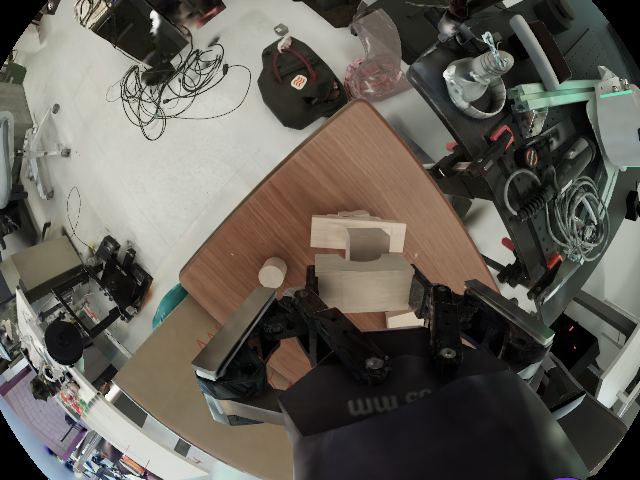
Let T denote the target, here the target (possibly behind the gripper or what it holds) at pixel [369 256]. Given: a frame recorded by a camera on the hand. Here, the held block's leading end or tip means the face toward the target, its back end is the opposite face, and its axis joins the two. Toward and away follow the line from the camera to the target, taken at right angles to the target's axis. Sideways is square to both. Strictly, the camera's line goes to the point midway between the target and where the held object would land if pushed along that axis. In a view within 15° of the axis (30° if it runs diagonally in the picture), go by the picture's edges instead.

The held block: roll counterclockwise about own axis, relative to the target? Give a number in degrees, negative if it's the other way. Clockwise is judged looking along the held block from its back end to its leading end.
-1
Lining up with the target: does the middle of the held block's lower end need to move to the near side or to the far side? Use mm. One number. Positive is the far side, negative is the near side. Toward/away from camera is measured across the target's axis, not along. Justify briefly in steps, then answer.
Leading end at [358, 272], target at [369, 256]
Gap along the axis ≈ 2.5 mm
Pushed straight on, it lands at [357, 271]
Its miss has a component of 8.6 px to the far side
Scale that way ≈ 1.29 px/mm
Offset = 8.6 / 1.29 = 6.7 mm
Answer: -6.7
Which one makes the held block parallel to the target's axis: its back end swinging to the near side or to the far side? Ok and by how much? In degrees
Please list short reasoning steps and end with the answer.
Leading end at [358, 272]
20 mm back along its center line: [363, 285]
If it were straight, that would be at [362, 284]
The difference has a component of 1.5 px to the far side
At about 1.39 px/mm, that's 1.5 / 1.39 = 1.1 mm
Its back end leans asin(1.1 / 20) = 3° that way, so its leading end points to the near side
Answer: Near side, 3 deg
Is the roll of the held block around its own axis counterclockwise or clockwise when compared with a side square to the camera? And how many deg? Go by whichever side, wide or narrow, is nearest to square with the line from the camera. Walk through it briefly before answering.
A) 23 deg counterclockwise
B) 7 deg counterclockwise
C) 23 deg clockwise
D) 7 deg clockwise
Across its leading end, its midline runs from [315, 273] to [398, 271]
Square to the camera, that would run from [318, 288] to [397, 256]
So it's rolled about 23° clockwise
Answer: C
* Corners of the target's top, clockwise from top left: [349, 236], [390, 235], [387, 275], [348, 276]
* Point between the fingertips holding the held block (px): [359, 274]
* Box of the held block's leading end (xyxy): [314, 253, 400, 291]
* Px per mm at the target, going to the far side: 1.3
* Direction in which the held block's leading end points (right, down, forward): [-0.02, -0.29, 0.96]
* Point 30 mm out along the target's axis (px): [378, 272]
